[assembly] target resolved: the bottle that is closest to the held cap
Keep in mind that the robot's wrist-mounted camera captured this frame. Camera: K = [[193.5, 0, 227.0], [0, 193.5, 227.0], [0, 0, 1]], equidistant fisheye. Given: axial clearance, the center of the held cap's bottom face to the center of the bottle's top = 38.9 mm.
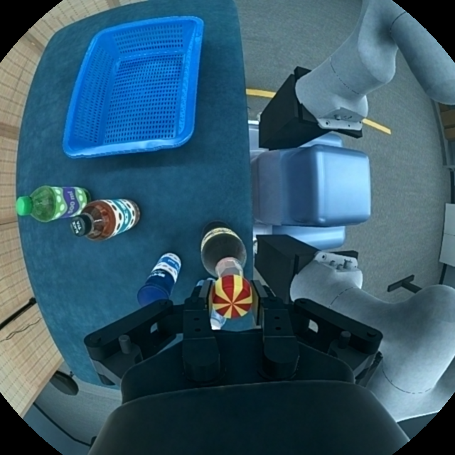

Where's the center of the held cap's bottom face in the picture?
x=231, y=291

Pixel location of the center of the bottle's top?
x=231, y=277

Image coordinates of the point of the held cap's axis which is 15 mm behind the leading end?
x=232, y=301

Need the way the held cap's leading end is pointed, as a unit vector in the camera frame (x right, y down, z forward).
[-0.01, -0.19, 0.98]

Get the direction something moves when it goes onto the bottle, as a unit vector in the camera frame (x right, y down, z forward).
[-0.12, -0.15, 0.98]

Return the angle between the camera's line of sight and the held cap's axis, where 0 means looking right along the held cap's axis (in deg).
30°

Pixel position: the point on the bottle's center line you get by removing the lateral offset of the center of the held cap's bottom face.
x=238, y=295

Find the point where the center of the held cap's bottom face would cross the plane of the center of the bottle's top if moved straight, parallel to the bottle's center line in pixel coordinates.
x=226, y=273

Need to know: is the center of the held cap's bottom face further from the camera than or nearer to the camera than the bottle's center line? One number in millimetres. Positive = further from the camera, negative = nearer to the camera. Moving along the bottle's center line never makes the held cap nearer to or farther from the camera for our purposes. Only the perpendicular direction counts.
-5.3

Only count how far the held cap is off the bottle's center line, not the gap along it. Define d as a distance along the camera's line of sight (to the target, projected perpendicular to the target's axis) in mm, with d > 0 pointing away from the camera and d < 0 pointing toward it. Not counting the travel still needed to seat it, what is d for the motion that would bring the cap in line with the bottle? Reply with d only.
5.3

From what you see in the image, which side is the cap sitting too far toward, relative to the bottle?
The left

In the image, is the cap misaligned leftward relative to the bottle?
Yes
